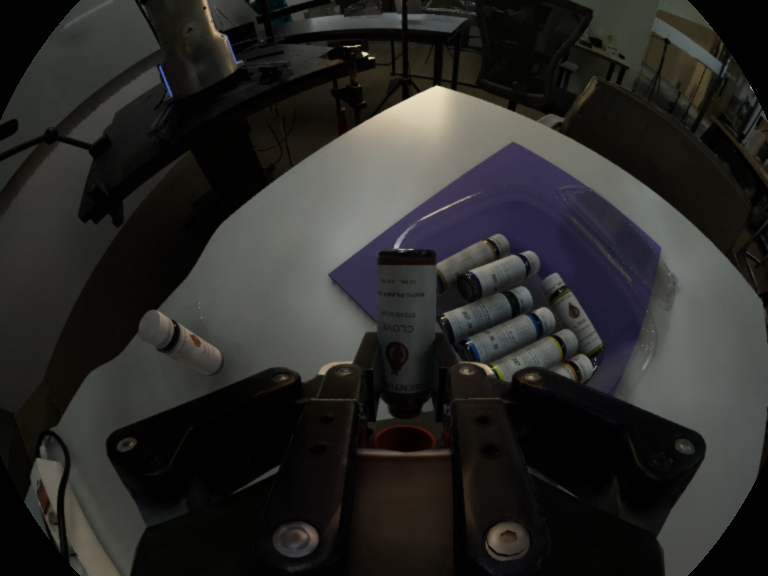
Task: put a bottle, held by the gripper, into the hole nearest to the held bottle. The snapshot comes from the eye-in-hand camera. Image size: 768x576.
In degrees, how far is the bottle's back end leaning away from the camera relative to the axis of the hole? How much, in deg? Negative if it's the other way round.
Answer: -1
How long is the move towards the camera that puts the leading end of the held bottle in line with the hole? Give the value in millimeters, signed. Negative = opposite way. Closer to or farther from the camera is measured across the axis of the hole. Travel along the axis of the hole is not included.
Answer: +7.4
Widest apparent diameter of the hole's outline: 56 px
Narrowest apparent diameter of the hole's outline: 31 px
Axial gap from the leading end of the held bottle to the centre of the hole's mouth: 12.3 mm
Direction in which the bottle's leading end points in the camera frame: [0.00, 0.99, 0.10]
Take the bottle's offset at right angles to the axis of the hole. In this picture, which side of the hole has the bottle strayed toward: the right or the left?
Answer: It has strayed toward the left.
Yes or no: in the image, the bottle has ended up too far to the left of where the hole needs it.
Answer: Yes
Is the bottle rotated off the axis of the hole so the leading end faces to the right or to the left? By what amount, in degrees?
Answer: 1° right
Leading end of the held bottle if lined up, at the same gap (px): (406, 418)
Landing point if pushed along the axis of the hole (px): (403, 432)
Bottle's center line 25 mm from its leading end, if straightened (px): (407, 358)
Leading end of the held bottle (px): (404, 409)
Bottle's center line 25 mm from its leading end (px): (405, 358)
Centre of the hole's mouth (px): (404, 441)
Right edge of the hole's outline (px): (432, 441)
